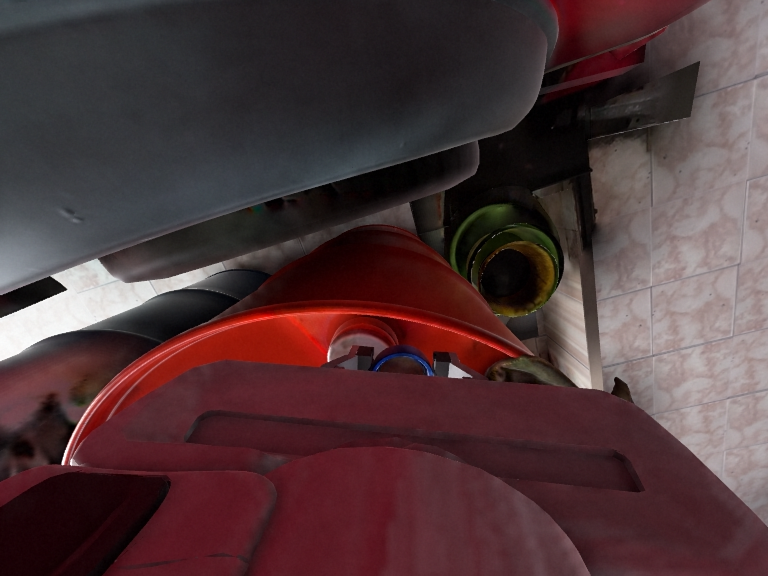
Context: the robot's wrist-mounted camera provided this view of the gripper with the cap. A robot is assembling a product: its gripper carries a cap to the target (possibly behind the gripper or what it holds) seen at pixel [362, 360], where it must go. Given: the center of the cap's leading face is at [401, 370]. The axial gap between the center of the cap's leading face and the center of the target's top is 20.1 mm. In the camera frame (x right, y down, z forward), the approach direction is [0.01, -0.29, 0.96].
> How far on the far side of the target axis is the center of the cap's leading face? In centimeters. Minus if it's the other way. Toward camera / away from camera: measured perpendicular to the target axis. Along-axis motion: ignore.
-0.66
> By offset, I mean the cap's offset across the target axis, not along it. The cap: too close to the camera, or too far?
Too close
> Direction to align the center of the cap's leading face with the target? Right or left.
left
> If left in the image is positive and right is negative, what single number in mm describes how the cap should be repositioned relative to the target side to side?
+27.9 mm
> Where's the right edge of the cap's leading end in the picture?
[430, 371]
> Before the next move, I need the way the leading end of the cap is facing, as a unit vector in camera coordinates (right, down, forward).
[0.01, -0.30, 0.96]
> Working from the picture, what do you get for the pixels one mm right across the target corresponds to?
1.3
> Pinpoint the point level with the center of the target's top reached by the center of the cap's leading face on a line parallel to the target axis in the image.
[399, 354]
